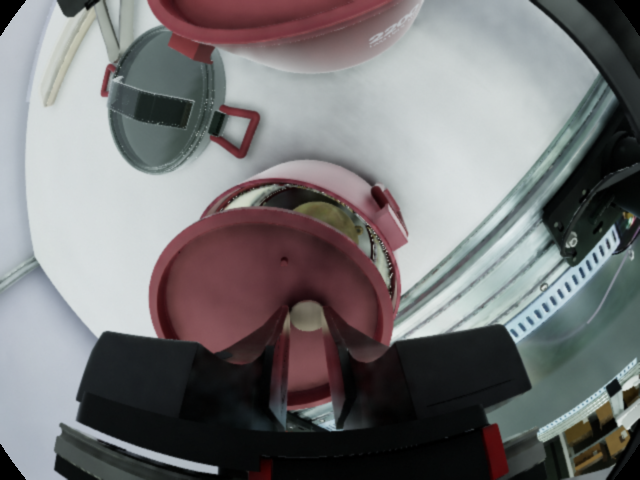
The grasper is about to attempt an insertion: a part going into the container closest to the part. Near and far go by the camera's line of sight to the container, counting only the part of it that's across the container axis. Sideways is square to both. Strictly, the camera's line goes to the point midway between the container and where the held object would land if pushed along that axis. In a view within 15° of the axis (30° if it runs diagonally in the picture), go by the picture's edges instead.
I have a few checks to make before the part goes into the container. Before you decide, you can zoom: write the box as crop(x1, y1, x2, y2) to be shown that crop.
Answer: crop(70, 120, 430, 480)
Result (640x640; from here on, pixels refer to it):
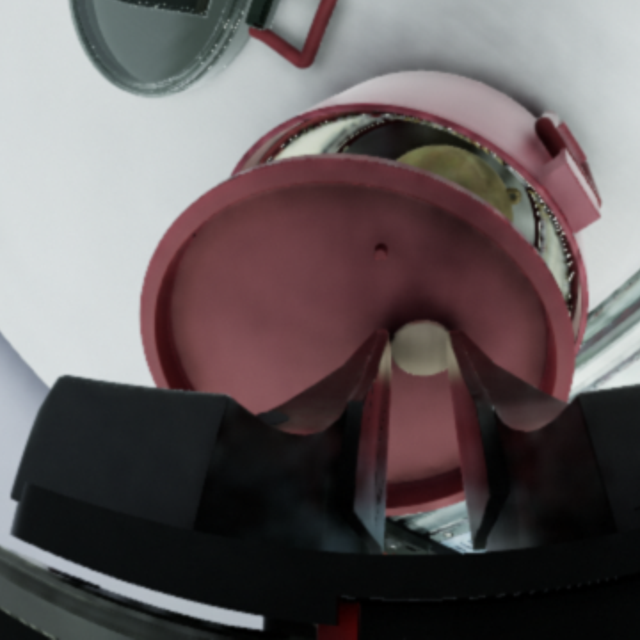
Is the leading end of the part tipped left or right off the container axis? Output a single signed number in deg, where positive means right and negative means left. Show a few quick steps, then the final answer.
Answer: Leading end at x=351, y=360
10 mm back along its center line: x=347, y=378
If it were straight, that would be at x=340, y=379
The difference has a component of 5.2 px right
At about 3.06 px/mm, that's 5.2 / 3.06 = 1.7 mm
Its tail end leans asin(1.7 / 10) = 10° that way, so its leading end points left
So: -10
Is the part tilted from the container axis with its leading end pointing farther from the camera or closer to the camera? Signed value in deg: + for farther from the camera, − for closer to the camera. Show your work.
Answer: Leading end at x=351, y=360
10 mm back along its center line: x=347, y=378
If it were straight, that would be at x=340, y=379
The difference has a component of 3.8 px closer to the camera
At about 1.86 px/mm, that's 3.8 / 1.86 = 2.0 mm
Its tail end leans asin(2.0 / 10) = 12° that way, so its leading end points farther from the camera
So: 12
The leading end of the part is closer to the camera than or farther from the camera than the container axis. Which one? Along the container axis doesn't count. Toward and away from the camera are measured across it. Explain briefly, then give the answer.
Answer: Leading end at x=351, y=360, container at x=381, y=305
Gap along the axis ≈ 18.8 mm
Pushed straight in, it lands at x=369, y=327
Its miss has a component of 24.5 px farther from the camera
Scale that way ≈ 1.98 px/mm
Offset = 24.5 / 1.98 = 12.4 mm
So: Farther
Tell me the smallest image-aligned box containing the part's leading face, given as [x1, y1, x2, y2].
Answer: [175, 170, 543, 479]
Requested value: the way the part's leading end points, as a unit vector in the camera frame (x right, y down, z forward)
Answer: [-0.04, -0.32, 0.95]
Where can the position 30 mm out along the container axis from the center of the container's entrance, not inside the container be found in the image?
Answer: x=350, y=360
